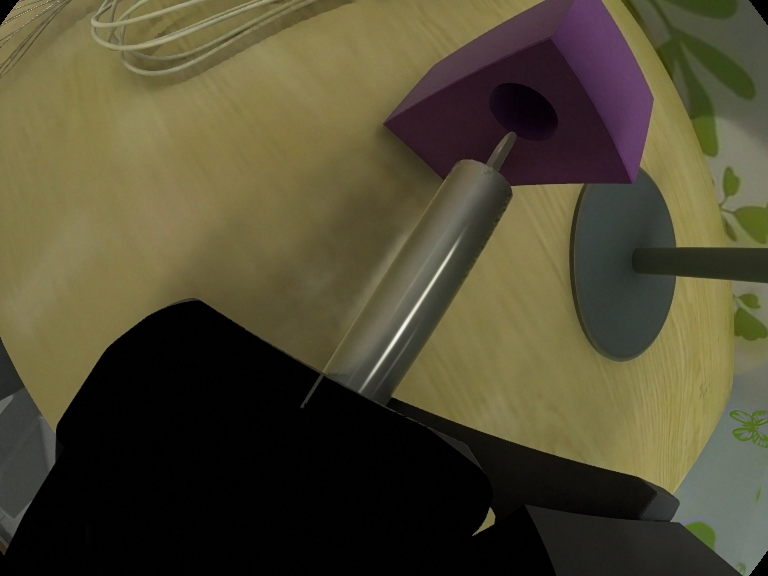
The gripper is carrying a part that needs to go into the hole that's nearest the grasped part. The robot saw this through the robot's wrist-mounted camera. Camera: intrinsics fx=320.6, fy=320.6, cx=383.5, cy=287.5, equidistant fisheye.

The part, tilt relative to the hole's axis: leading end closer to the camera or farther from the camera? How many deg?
1° closer
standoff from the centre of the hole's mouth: 2.6 mm
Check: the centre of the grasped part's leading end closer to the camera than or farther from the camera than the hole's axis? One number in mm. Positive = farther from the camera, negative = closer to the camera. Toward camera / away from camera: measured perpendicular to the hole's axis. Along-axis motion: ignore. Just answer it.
8.2
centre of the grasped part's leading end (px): (510, 134)
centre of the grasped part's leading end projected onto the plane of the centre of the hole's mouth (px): (514, 129)
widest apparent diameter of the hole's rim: 77 px
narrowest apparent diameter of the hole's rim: 48 px
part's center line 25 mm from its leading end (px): (472, 199)
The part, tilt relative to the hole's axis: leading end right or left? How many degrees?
1° left
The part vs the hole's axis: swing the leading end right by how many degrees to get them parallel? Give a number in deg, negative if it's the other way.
1
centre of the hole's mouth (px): (522, 113)
